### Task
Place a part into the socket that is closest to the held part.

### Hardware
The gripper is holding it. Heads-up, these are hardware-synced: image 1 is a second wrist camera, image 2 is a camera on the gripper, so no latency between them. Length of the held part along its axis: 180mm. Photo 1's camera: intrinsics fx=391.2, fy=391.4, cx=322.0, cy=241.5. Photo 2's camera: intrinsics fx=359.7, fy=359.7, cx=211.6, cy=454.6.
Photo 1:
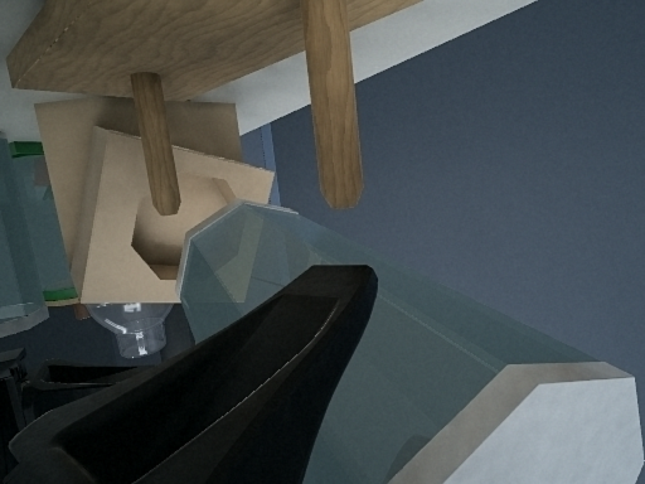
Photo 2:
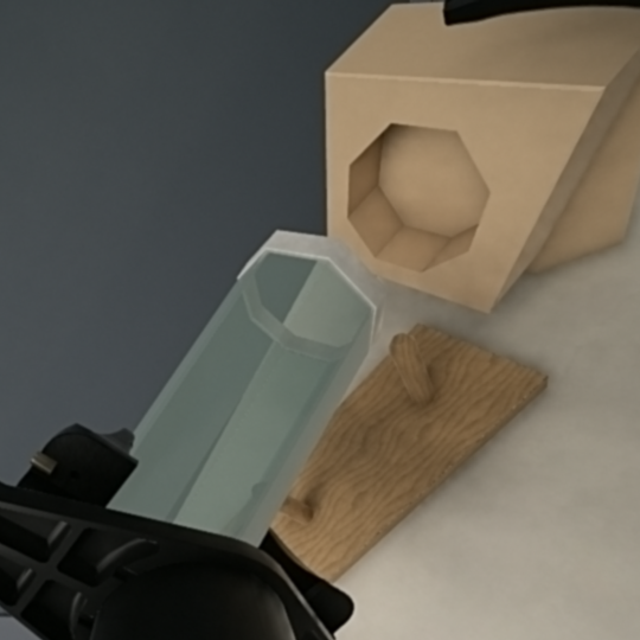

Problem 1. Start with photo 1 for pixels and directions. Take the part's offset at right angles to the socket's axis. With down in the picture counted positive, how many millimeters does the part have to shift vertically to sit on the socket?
-3.8 mm
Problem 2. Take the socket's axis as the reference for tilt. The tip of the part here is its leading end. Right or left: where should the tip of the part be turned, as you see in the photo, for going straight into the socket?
left
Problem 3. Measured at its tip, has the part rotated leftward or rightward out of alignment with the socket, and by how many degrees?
Rightward, 10°
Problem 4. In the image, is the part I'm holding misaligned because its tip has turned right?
Yes
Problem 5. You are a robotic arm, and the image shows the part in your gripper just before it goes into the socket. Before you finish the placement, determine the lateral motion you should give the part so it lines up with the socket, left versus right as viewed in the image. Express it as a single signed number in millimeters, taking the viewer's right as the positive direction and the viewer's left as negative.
-4.4 mm
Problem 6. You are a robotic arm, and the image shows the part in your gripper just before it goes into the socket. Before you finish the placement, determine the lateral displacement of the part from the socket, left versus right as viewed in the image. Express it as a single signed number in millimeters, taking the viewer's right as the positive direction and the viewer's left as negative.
+4.4 mm
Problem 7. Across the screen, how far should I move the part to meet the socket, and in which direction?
4.4 mm to the left
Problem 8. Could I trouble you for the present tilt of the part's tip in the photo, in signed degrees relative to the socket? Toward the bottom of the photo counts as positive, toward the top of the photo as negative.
+3°
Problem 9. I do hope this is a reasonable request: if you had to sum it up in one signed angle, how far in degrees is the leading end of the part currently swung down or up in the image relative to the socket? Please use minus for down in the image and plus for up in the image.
-3°
